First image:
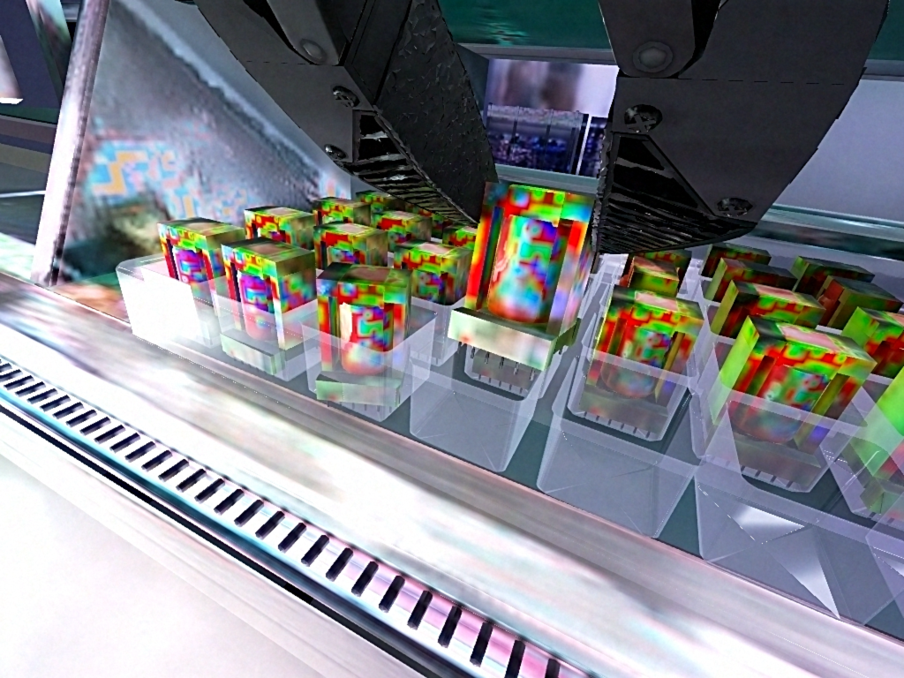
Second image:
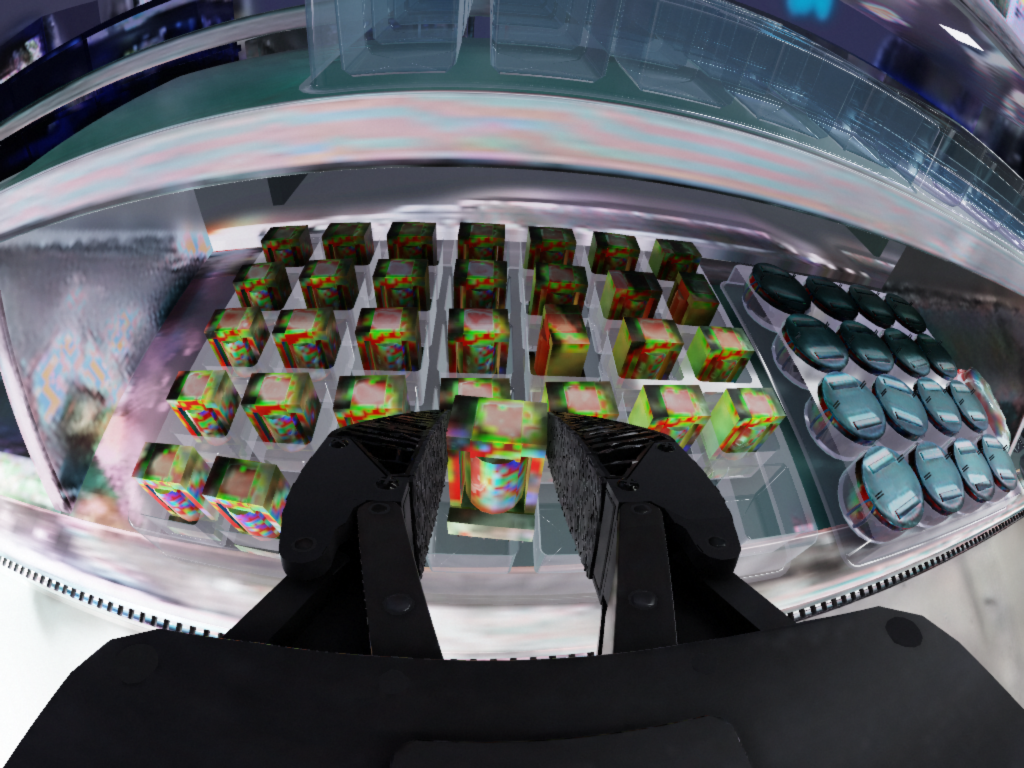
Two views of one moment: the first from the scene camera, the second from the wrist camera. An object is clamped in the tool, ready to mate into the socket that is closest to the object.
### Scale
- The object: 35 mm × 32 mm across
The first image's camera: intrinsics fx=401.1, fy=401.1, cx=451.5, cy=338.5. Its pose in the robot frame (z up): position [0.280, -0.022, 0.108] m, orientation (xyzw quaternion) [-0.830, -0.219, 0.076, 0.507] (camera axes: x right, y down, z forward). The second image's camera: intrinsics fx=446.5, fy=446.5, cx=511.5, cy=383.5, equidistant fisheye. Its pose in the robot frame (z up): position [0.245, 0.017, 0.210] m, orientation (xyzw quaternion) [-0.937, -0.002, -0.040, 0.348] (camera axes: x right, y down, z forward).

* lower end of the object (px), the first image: [511, 353]
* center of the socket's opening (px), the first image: [485, 353]
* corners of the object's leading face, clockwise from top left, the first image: [456, 352], [496, 332], [561, 354], [531, 380]
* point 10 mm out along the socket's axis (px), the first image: [489, 328]
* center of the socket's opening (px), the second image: [470, 509]
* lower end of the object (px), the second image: [493, 508]
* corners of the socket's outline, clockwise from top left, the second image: [426, 466], [517, 469], [520, 555], [419, 552]
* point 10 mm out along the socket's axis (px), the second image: [470, 499]
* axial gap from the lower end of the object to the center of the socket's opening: 4 mm
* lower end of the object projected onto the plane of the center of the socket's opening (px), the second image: [493, 511]
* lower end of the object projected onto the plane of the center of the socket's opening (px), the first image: [509, 363]
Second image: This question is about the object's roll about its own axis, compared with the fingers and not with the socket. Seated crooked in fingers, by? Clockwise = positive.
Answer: +5.8°
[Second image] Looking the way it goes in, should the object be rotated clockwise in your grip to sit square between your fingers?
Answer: No
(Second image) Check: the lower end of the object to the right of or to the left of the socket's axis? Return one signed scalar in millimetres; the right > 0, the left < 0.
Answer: +9
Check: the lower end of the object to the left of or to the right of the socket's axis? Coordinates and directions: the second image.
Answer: right
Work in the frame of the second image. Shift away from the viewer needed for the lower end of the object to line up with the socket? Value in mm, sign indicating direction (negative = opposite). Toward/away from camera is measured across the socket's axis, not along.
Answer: 0
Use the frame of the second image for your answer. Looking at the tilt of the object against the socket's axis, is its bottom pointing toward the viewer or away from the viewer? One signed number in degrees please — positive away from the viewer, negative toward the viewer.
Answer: -9.0
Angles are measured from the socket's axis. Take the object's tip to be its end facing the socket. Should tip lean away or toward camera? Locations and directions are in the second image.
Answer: away
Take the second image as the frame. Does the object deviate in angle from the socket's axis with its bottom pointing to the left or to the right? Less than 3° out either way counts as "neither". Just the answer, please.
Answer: neither
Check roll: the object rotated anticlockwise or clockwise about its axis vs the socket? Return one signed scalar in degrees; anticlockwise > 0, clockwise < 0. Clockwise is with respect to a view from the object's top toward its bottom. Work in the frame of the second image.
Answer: -5.6
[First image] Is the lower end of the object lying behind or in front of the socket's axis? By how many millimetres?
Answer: in front, 3 mm
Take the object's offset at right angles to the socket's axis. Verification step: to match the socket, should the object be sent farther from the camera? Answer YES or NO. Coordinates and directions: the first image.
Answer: YES
